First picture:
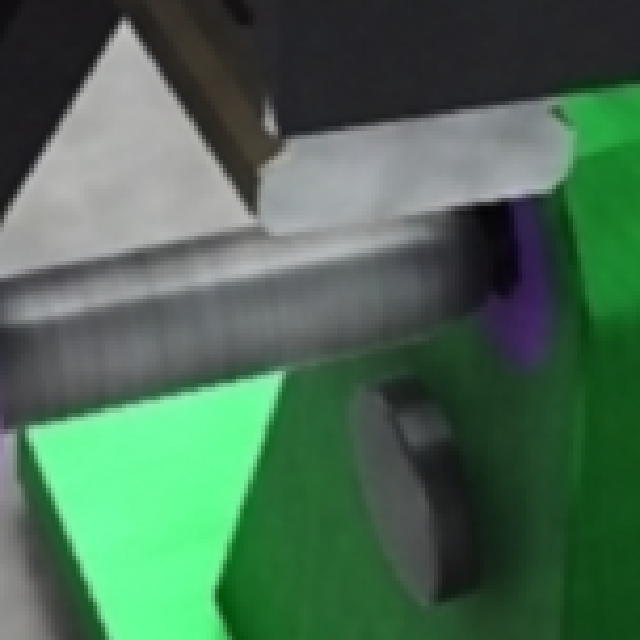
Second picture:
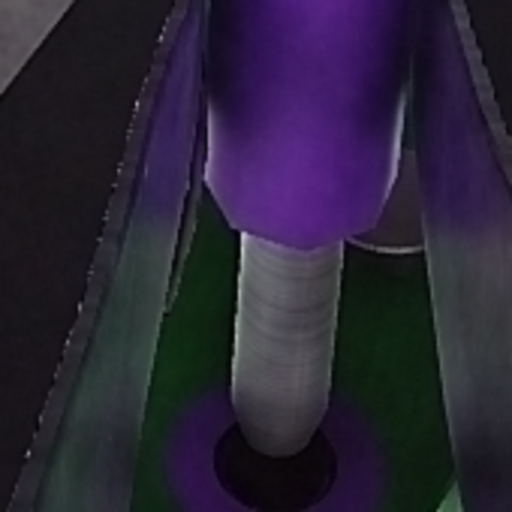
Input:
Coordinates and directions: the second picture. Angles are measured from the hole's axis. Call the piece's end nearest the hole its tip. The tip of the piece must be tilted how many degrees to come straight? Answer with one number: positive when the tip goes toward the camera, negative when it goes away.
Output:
+6.1°
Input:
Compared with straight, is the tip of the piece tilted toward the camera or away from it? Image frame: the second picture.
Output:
The tip is tilted 6.1° away from the camera.
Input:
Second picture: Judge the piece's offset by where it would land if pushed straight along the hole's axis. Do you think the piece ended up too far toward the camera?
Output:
No
